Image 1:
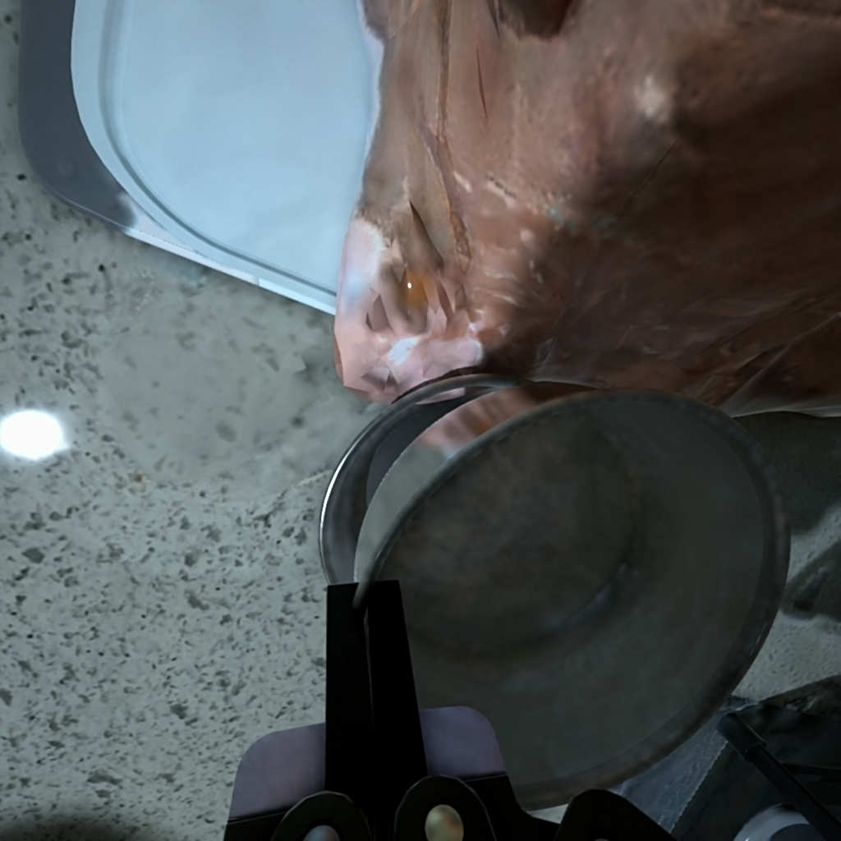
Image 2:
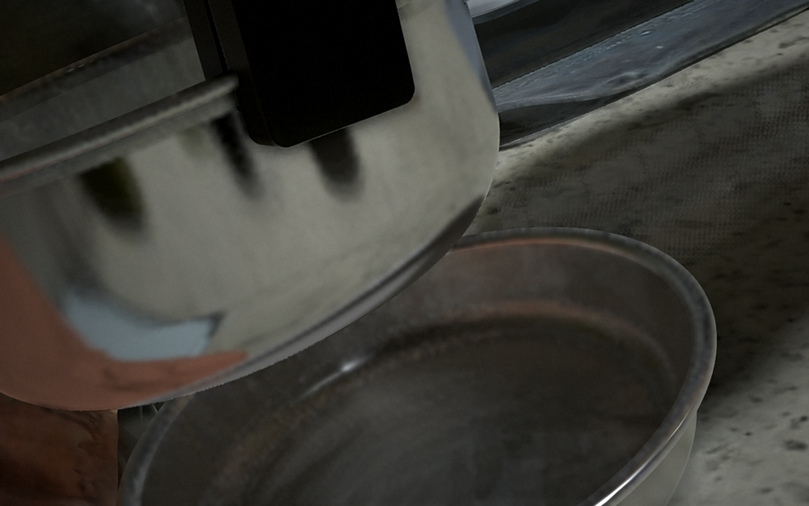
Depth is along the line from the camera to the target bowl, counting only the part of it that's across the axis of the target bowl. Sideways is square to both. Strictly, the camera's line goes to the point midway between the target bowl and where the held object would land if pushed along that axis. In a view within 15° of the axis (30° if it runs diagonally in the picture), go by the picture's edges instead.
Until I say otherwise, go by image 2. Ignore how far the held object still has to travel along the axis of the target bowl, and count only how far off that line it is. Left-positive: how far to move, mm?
-17.8 mm

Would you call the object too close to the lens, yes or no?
Yes

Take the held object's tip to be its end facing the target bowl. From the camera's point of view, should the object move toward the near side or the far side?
Toward the far side.
